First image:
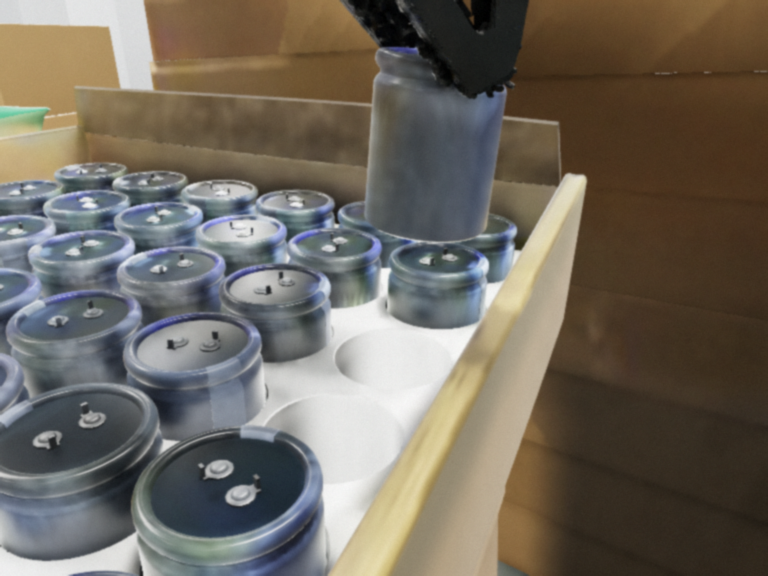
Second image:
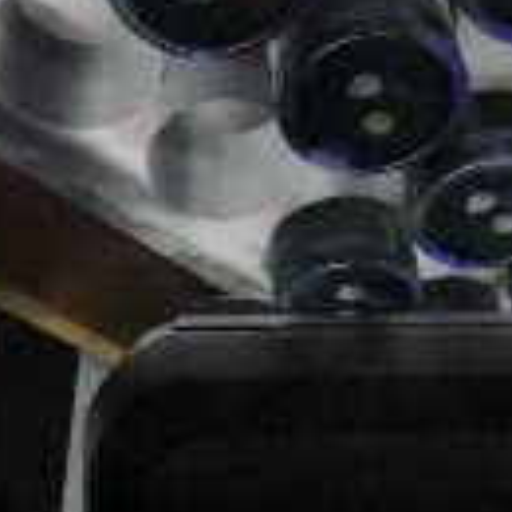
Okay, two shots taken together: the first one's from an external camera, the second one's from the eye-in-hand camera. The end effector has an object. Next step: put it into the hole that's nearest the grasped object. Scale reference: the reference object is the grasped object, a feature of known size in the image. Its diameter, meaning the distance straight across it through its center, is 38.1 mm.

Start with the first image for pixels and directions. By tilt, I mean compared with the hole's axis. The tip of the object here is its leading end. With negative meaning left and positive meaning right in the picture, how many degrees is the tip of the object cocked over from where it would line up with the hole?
-4°
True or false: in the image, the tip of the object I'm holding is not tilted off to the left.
False
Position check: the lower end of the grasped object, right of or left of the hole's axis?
Right
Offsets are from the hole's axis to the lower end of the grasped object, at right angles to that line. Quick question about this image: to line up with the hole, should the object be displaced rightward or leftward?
It should be displaced leftward.
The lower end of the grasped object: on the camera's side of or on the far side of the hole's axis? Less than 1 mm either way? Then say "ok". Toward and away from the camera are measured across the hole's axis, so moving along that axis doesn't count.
Far side
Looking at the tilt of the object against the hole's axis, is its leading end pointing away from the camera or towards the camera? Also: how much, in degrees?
Towards, 1 deg
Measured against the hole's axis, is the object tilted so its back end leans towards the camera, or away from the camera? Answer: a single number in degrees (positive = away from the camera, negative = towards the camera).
+1
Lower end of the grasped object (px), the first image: (424, 222)
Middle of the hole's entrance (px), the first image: (392, 356)
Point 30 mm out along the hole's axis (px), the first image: (395, 274)
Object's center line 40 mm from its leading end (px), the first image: (439, 90)
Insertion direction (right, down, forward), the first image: [-0.02, 0.91, 0.42]
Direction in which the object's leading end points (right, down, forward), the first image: [-0.08, 0.91, 0.40]
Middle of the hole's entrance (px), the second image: (226, 166)
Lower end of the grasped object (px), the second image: (231, 344)
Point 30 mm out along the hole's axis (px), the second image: (229, 258)
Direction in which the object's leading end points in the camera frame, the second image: [0.01, -0.80, 0.60]
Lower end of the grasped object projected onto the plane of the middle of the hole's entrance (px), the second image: (227, 194)
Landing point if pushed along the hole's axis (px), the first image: (418, 350)
